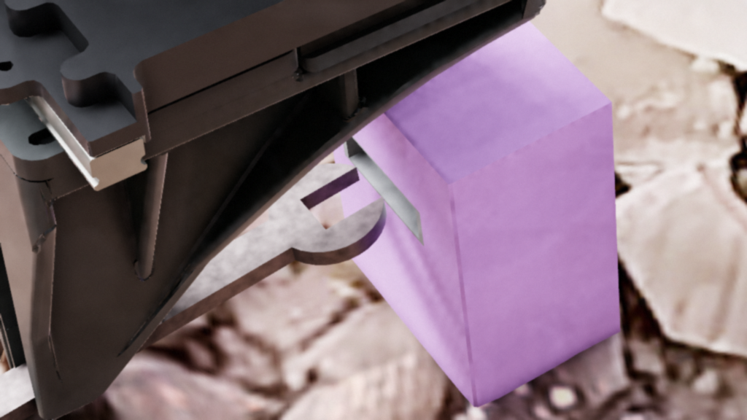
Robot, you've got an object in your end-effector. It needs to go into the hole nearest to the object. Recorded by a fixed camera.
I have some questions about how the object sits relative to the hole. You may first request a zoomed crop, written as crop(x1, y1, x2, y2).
crop(110, 40, 490, 420)
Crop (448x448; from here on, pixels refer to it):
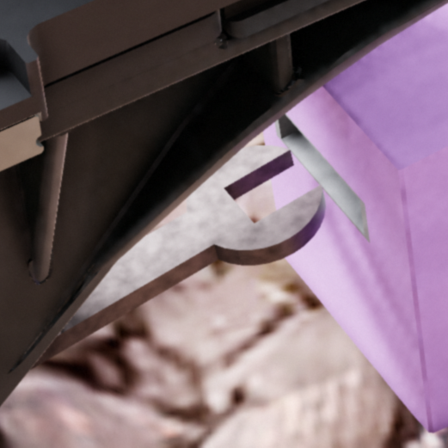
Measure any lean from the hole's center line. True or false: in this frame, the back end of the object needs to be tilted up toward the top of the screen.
True
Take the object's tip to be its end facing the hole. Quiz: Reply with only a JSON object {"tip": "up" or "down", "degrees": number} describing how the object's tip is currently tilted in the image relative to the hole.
{"tip": "up", "degrees": 3}
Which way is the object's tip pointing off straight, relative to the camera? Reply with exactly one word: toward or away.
toward
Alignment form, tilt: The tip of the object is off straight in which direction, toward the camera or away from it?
The tip is off straight by 2° toward the camera.
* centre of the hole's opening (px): (319, 168)
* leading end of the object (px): (307, 174)
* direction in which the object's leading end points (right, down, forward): [0.84, -0.49, 0.25]
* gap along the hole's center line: 2.4 mm
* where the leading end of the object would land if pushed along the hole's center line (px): (319, 168)
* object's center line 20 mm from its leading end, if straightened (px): (204, 226)
